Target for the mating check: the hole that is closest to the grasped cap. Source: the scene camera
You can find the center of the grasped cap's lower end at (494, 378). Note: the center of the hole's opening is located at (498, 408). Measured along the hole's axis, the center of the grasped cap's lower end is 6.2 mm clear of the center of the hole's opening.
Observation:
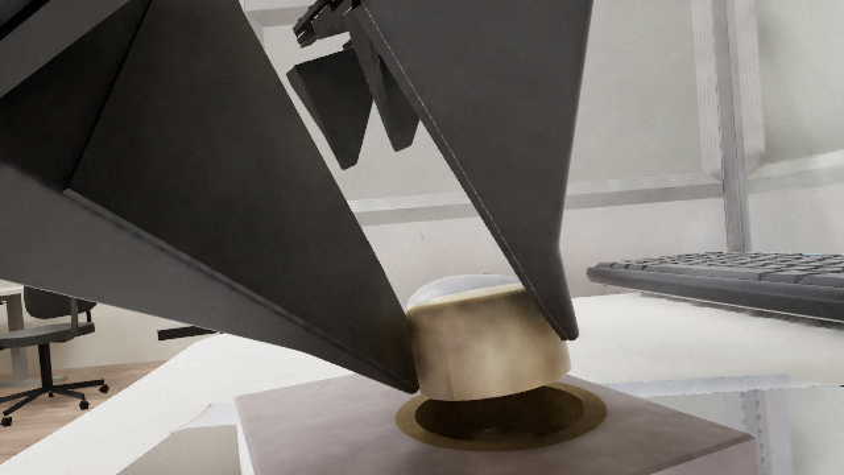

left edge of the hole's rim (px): (415, 412)
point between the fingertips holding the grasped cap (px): (482, 339)
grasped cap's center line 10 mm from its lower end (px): (484, 327)
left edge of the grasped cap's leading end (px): (420, 390)
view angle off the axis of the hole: 71 degrees
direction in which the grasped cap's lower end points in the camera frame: [0.18, 0.98, -0.06]
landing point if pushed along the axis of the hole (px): (497, 409)
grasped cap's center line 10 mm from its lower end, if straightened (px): (490, 327)
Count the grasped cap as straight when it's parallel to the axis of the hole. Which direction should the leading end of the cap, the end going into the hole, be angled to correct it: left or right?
left
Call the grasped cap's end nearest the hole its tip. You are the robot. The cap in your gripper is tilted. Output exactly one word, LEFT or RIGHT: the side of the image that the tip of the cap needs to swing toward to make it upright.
LEFT
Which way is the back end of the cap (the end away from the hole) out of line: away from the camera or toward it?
Away from the camera
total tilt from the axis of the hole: 7 degrees
